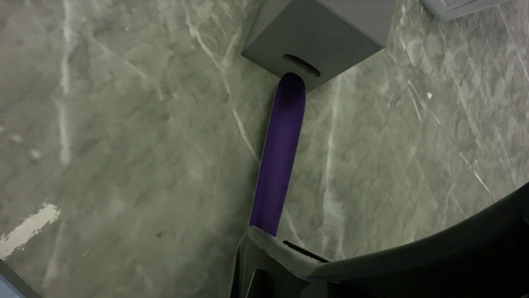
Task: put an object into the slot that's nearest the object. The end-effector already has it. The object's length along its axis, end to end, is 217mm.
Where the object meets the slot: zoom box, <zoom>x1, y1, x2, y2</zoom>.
<zoom>200, 30, 350, 180</zoom>
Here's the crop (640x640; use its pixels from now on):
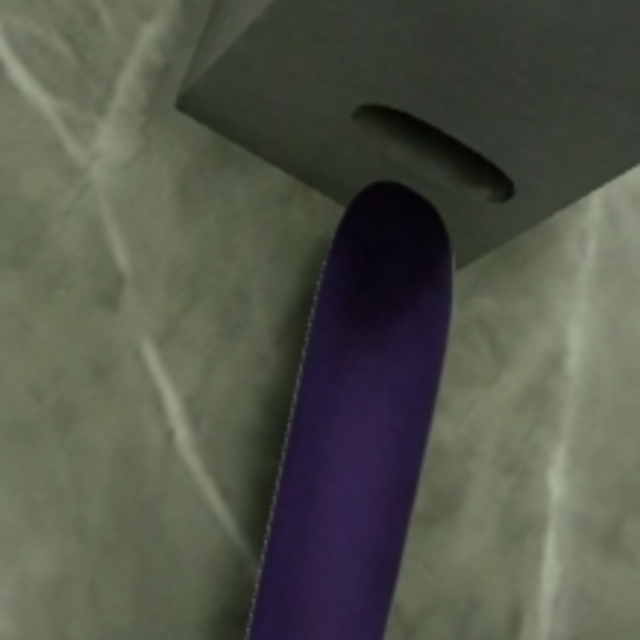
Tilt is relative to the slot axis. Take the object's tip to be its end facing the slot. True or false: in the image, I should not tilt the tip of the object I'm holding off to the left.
True
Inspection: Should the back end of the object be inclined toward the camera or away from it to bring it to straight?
The back end should be inclined 6° away from the camera.
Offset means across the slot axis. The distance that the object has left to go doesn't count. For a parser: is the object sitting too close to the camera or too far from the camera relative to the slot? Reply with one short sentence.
It is too far from the camera.
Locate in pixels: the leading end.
(408, 193)
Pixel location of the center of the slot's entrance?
(434, 154)
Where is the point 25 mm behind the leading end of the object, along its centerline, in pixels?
(370, 366)
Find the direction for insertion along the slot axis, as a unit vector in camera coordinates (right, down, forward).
[0.29, -0.89, 0.35]
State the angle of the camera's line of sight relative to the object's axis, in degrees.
51
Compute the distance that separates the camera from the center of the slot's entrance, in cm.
19.0 cm
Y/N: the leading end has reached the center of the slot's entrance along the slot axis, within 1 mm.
no
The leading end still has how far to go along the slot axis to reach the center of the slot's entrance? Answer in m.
0.0046 m
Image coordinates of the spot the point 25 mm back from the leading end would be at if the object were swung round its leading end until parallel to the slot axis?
(352, 372)
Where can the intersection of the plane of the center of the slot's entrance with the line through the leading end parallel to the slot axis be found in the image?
(417, 162)
